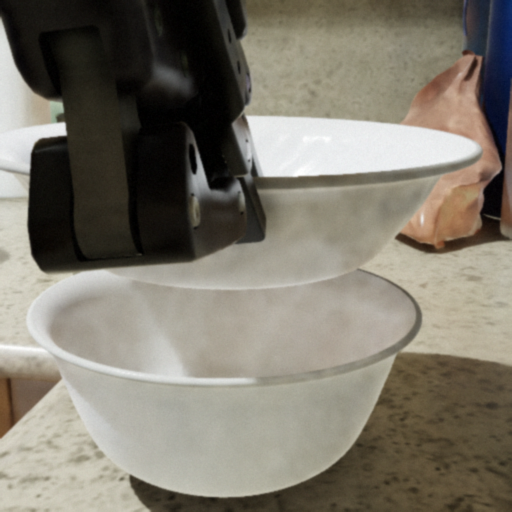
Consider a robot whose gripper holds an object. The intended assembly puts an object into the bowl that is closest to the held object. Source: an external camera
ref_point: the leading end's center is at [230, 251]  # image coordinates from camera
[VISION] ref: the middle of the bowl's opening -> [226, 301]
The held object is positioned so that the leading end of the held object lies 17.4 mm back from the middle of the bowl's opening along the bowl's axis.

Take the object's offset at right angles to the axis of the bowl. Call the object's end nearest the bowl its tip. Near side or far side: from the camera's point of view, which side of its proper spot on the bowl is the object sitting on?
Far side
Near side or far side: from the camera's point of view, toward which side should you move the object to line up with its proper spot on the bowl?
Near side
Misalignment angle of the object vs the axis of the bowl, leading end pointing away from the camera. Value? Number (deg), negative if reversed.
-1
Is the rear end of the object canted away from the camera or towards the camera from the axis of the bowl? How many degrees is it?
Away, 1°
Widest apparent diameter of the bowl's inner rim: 380 px
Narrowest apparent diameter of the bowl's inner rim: 124 px
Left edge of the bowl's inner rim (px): [38, 301]
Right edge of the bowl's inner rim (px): [411, 300]
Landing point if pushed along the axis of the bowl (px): [230, 294]
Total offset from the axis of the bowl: 0.009 m
